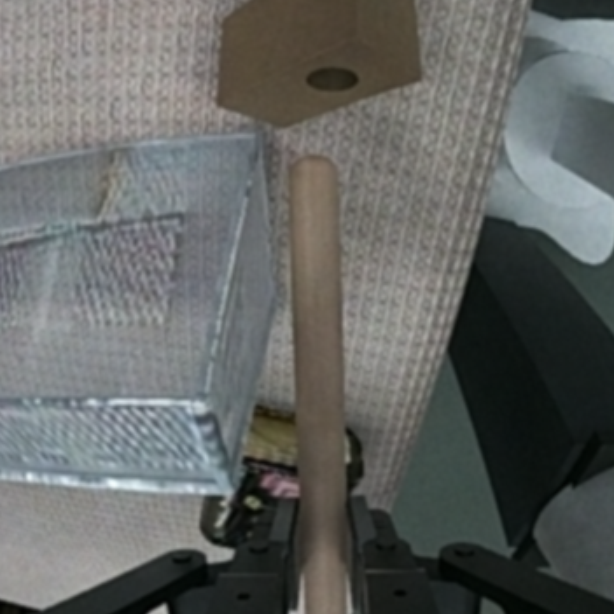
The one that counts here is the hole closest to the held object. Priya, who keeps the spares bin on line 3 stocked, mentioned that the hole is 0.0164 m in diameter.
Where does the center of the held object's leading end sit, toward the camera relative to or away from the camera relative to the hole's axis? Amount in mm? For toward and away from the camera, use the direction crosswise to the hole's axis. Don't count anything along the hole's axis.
4.4 mm away
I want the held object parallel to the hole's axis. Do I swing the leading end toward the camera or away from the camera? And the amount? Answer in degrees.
0°
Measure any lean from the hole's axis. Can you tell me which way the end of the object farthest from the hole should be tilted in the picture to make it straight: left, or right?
Left
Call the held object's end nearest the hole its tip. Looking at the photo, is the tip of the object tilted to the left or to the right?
To the left.
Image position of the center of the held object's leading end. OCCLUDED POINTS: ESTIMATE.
[312, 158]
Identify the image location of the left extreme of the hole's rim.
[305, 80]
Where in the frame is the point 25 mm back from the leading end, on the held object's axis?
[315, 235]
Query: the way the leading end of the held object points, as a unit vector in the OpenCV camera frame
[-0.03, -0.99, -0.14]
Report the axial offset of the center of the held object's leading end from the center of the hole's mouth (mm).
26.4
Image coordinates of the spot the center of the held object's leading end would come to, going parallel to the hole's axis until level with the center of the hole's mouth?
[312, 86]
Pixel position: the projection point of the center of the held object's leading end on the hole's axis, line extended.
[333, 153]
